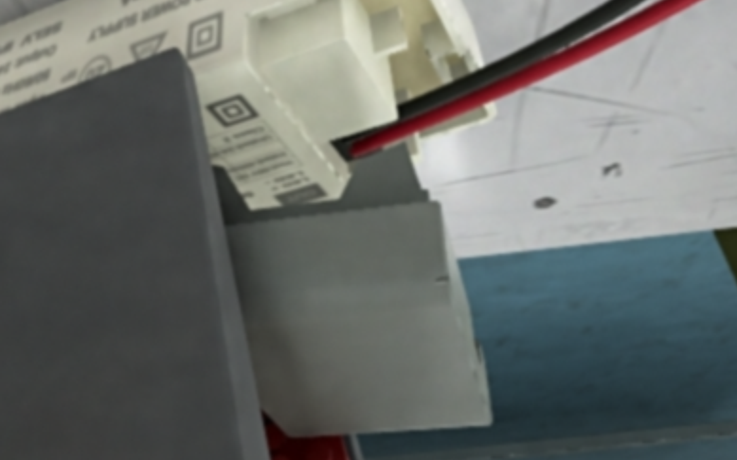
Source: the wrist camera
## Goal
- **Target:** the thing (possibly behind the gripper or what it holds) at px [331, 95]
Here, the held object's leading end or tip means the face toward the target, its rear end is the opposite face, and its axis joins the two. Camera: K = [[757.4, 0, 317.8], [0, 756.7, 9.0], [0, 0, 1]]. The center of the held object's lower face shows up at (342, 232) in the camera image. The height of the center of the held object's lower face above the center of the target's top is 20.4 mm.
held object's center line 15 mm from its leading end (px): (343, 362)
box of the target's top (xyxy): [256, 36, 400, 145]
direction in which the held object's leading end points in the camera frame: [0.01, -0.71, 0.70]
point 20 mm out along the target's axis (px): (343, 226)
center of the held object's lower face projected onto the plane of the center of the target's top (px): (330, 97)
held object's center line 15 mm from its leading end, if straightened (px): (353, 361)
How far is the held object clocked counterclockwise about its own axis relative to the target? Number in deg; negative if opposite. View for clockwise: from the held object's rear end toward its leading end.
-11
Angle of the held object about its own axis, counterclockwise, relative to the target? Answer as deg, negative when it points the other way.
-11
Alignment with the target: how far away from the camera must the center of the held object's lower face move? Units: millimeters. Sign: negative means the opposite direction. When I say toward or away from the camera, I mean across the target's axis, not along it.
-0.6
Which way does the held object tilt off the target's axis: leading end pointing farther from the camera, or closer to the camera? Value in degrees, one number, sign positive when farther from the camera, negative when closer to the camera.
0
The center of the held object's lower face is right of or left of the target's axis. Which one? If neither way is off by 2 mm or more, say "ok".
ok
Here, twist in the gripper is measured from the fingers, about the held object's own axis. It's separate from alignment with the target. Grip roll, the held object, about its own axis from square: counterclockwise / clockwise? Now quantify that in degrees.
0 degrees
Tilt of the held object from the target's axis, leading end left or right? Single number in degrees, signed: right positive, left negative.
4
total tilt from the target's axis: 4 degrees
